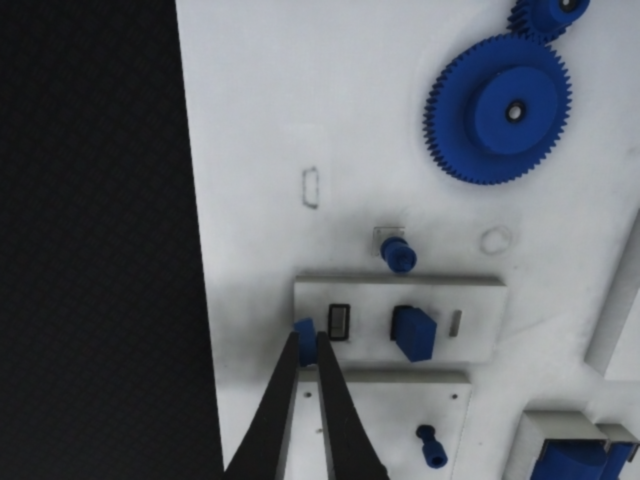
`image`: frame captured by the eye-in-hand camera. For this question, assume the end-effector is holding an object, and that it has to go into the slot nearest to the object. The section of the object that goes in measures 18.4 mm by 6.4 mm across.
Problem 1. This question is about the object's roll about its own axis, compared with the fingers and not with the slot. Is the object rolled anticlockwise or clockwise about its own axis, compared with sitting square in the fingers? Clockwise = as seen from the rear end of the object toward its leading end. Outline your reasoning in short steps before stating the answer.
Across its leading end, its midline runs from [302, 337] to [314, 334]
Square in the fingers, that would run from [302, 335] to [314, 335]
So it's rolled about 15° anticlockwise
Answer: anticlockwise
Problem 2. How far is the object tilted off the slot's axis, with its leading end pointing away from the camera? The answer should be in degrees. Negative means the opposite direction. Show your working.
If it were straight, the object would be seen about 36° from end-on
It's seen about 16° from end-on
Its rear end leans 36 - 16 = 20° nearer to the camera, so its leading end points further from the camera
Answer: 20
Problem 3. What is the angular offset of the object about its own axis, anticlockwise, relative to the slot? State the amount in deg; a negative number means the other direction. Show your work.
Across its leading end, its midline runs from [302, 337] to [314, 334]
Matched to the slot, that would run from [302, 335] to [314, 335]
So it's rolled about 15° anticlockwise
Answer: 15
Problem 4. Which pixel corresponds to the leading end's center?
[308, 335]
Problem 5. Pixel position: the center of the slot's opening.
[338, 323]
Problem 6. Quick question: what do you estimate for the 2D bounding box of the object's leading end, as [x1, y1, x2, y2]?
[298, 317, 318, 354]
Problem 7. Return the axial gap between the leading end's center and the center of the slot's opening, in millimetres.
9.9 mm
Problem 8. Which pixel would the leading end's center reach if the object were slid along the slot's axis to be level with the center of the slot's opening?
[309, 324]
